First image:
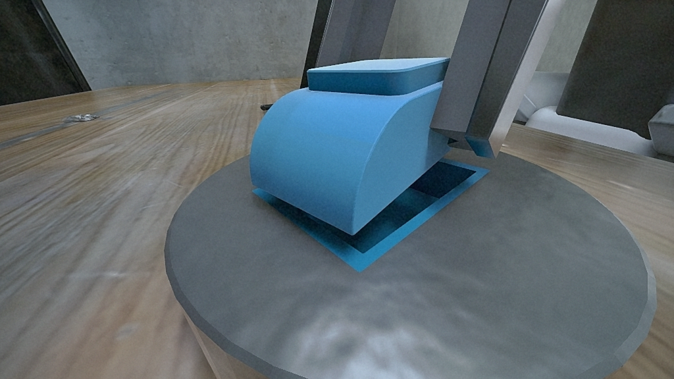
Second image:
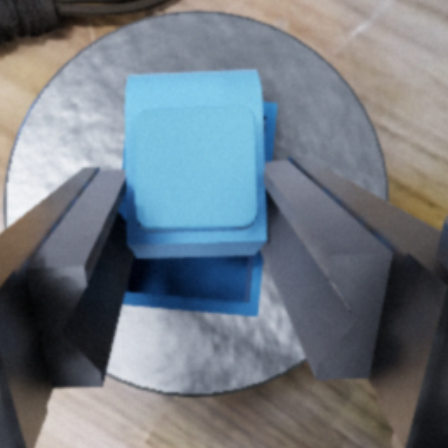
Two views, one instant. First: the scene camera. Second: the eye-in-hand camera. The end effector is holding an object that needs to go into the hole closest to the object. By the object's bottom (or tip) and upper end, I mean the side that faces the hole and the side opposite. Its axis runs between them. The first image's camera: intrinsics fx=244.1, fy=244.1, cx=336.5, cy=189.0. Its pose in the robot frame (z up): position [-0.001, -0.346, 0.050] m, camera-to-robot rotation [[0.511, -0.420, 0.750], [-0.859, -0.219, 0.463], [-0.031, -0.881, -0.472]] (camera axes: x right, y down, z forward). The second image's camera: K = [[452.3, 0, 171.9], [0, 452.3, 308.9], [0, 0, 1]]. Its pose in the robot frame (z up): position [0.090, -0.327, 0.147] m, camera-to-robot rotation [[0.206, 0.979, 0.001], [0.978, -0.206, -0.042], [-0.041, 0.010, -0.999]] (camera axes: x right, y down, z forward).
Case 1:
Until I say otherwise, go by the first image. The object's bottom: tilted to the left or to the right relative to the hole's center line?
Right
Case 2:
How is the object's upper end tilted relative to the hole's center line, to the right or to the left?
Left
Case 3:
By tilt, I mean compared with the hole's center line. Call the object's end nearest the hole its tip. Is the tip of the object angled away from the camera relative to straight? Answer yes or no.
yes
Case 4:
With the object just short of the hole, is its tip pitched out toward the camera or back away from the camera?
Back away from the camera
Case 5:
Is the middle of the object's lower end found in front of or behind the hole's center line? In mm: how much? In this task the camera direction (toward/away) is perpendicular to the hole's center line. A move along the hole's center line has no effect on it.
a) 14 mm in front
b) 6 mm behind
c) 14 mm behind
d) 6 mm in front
d
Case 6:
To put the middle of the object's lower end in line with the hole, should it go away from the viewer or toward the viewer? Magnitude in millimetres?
Away, 6 mm
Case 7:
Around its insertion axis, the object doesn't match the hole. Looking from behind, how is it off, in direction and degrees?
Counter-clockwise by 6°
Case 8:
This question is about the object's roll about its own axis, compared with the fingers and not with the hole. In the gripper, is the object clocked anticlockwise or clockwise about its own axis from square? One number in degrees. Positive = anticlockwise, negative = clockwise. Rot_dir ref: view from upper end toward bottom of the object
-1
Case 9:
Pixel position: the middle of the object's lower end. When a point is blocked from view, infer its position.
[361, 164]
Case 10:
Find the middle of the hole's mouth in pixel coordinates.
[377, 180]
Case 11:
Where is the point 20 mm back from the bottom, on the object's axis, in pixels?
[359, 84]
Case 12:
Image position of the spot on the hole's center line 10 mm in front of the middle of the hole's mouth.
[378, 148]
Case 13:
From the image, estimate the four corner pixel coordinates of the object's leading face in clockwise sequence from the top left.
[252, 185], [365, 131], [453, 147], [353, 236]
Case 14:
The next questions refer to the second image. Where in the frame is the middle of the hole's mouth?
[192, 204]
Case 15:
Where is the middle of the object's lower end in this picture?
[193, 169]
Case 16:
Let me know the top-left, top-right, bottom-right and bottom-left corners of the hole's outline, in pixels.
[136, 106], [266, 115], [249, 302], [120, 291]
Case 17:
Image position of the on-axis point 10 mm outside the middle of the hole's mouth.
[193, 195]
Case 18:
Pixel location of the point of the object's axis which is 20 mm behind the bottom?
[194, 137]
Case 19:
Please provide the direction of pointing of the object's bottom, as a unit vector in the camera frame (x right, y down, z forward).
[0.04, 0.05, 1.00]
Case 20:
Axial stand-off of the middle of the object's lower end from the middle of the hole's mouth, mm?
7 mm
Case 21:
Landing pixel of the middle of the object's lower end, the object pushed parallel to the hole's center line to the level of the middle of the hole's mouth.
[193, 177]
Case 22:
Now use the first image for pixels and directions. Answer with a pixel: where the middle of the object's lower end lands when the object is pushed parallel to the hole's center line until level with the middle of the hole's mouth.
[360, 189]
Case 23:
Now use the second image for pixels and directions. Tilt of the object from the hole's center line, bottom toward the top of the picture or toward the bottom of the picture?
Down
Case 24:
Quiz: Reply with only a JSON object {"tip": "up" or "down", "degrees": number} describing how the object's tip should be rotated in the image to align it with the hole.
{"tip": "up", "degrees": 3}
